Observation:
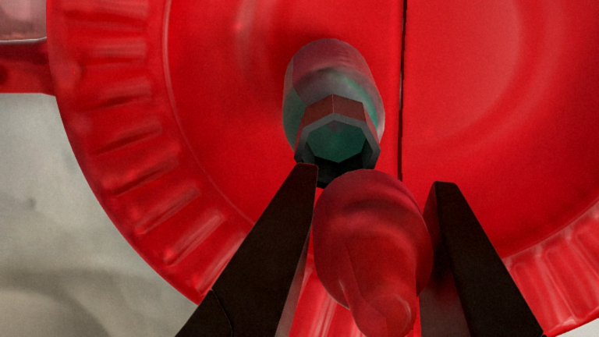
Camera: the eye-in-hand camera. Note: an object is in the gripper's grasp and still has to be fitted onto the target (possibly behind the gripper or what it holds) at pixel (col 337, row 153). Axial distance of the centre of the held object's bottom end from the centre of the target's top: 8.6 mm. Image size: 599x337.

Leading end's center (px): [366, 221]
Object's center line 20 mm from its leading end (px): [372, 271]
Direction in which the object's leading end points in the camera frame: [0.05, -0.32, 0.95]
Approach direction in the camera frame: [0.03, -0.38, 0.92]
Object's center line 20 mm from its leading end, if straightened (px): [373, 278]
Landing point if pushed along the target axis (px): [363, 202]
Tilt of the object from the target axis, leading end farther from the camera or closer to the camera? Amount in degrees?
4° farther
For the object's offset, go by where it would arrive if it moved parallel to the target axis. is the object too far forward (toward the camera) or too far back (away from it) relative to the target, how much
too far back, 11.0 mm
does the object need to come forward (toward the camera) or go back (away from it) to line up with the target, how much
forward, 11.0 mm
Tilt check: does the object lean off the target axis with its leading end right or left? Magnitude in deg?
0°
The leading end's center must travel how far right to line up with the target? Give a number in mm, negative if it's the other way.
-4.1
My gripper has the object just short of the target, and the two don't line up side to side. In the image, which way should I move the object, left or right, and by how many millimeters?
Left, 4.1 mm
